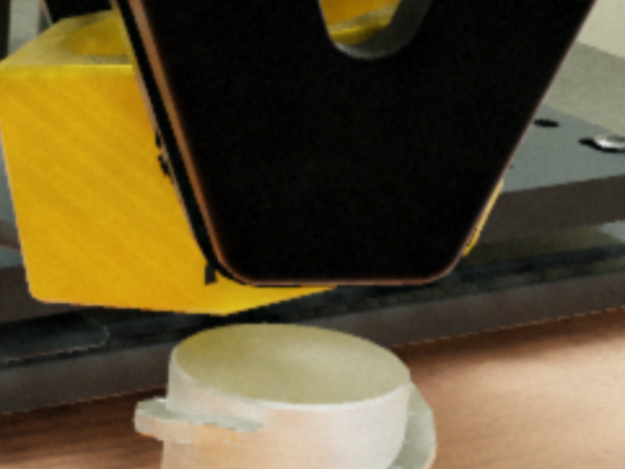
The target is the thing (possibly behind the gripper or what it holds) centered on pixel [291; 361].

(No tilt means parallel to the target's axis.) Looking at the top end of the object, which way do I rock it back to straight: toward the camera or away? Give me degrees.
Toward the camera, 4°

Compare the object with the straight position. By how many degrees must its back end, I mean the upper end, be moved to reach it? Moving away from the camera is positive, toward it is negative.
-4°

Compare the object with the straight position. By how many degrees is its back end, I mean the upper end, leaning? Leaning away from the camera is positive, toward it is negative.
+4°

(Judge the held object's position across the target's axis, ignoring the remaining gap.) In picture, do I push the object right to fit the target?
Yes

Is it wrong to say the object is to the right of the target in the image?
Yes

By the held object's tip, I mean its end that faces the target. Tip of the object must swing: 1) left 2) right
1

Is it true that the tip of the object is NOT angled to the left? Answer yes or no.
yes

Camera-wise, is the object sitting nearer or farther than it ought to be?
farther
